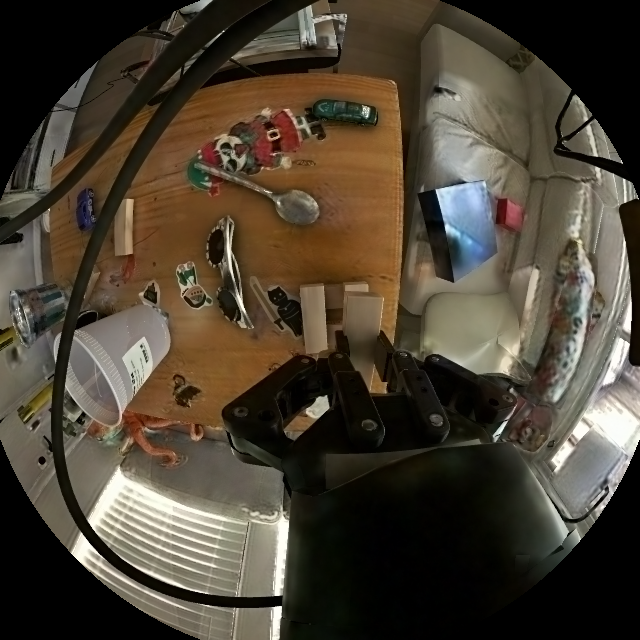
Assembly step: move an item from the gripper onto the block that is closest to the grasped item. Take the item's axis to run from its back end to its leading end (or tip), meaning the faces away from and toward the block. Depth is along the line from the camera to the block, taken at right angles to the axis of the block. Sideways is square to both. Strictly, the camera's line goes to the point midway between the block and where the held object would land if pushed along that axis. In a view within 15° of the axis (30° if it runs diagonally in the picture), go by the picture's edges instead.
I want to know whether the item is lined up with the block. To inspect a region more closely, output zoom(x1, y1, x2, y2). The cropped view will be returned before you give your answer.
zoom(250, 180, 440, 370)
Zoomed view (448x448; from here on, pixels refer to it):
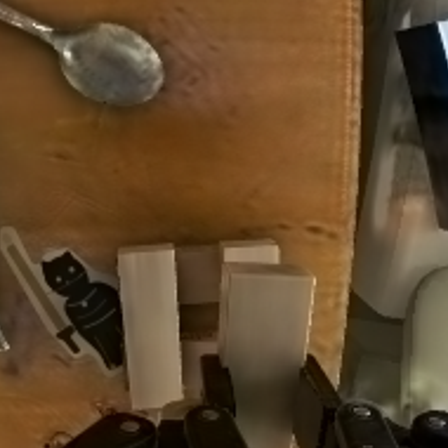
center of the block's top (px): (252, 328)
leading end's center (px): (252, 377)
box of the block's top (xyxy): [222, 244, 279, 404]
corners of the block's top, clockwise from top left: (222, 247), (279, 244), (277, 400), (225, 404)
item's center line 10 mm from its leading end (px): (258, 391)
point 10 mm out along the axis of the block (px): (255, 336)
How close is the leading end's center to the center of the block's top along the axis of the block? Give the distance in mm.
Can't tell exactly from this far: probably 66 to 92 mm. A closer look would help.
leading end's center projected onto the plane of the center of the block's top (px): (224, 305)
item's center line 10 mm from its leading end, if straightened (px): (258, 391)
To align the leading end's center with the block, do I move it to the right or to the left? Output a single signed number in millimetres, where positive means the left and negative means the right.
-7.2
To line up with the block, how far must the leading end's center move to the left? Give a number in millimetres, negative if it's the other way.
-7.2
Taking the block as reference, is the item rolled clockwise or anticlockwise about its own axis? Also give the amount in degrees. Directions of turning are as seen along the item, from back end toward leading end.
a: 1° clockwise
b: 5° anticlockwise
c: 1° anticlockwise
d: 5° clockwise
d
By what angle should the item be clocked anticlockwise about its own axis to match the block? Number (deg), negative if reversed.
5
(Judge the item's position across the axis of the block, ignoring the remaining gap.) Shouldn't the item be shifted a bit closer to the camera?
No
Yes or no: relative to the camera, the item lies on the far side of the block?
No
